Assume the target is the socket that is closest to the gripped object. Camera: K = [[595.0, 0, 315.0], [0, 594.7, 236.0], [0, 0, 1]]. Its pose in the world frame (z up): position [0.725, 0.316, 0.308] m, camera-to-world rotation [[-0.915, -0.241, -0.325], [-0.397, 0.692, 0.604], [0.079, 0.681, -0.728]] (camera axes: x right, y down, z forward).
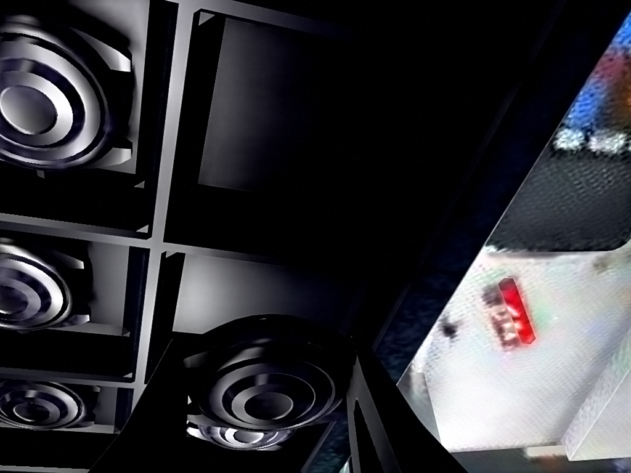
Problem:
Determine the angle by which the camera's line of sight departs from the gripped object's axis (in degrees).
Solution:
54.3

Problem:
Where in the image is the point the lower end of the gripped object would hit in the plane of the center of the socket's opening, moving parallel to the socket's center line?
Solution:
(266, 297)

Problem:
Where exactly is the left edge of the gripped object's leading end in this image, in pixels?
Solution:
(188, 365)

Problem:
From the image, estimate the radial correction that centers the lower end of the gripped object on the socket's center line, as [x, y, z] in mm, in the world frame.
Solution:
[-6.9, 16.2, 0.0]

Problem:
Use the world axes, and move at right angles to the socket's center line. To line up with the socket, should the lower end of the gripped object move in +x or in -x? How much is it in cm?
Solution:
0.69 cm -x

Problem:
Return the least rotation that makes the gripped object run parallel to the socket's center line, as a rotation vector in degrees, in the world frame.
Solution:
[0, 0, 0]

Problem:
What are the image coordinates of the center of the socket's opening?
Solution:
(269, 336)

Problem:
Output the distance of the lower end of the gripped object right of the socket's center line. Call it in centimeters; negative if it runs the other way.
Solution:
-0.05

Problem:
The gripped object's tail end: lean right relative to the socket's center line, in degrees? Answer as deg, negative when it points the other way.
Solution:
0.0

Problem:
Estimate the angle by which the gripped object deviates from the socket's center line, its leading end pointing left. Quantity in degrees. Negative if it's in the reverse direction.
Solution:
0.0

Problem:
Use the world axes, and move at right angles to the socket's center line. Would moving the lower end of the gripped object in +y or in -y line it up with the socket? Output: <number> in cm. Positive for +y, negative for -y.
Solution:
1.62

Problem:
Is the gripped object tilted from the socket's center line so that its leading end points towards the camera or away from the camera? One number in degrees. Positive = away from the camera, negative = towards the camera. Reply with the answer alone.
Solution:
0.5

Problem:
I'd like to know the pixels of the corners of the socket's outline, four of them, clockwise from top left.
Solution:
(163, 251), (411, 283), (347, 399), (144, 383)

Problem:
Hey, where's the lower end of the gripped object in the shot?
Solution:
(268, 362)

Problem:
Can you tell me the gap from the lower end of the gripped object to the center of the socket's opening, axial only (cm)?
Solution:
2.15

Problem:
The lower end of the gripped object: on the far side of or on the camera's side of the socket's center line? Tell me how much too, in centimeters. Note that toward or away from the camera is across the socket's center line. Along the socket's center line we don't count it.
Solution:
1.76 cm to the camera's side

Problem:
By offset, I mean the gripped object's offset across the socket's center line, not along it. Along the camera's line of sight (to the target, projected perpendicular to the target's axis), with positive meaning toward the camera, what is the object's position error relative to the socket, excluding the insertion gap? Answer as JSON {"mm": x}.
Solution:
{"mm": 17.6}
